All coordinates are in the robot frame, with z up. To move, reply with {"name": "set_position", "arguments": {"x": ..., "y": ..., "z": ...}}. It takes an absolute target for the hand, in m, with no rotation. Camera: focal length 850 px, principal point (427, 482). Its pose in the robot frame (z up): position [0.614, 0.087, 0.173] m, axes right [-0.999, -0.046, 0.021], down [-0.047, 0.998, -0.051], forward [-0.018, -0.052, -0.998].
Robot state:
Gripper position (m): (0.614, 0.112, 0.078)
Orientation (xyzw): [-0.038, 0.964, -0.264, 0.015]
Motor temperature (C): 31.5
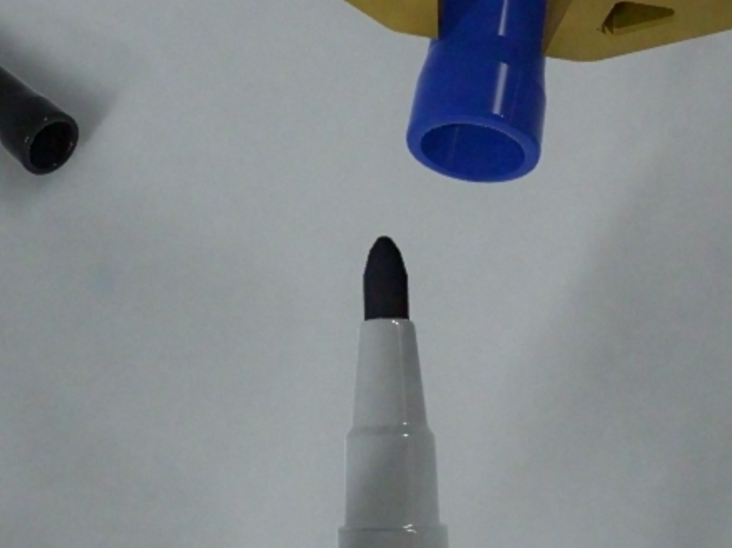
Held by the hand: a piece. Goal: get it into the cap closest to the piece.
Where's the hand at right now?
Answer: (0.614, 0.112, 0.078)
